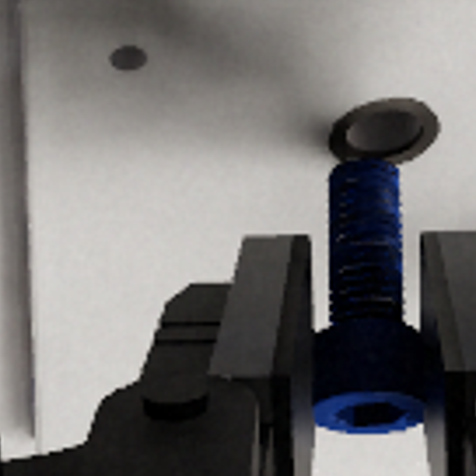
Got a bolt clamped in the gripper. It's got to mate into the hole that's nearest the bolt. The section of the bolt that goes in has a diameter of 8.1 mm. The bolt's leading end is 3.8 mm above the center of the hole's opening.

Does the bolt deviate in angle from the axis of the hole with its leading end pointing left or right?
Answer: right
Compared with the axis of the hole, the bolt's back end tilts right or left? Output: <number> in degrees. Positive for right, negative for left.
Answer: -8
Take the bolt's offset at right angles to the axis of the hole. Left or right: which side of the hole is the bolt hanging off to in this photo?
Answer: left
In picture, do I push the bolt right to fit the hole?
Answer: Yes
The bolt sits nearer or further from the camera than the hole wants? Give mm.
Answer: Further, 1.3 mm.
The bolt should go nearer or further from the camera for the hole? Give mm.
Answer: Nearer, 1.3 mm.
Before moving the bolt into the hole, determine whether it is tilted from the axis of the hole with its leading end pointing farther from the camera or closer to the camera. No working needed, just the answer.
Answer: closer
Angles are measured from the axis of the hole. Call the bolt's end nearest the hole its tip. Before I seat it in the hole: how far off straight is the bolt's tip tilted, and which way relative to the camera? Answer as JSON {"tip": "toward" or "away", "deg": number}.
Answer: {"tip": "toward", "deg": 5}
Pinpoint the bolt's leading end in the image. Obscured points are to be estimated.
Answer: [363, 173]
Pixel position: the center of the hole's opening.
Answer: [384, 134]
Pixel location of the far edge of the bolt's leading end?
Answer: [367, 190]
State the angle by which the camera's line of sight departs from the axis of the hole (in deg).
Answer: 53
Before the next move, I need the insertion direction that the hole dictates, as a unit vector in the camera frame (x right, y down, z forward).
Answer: [-0.15, -0.79, 0.59]
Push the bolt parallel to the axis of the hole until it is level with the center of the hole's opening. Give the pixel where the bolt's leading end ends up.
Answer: [358, 146]
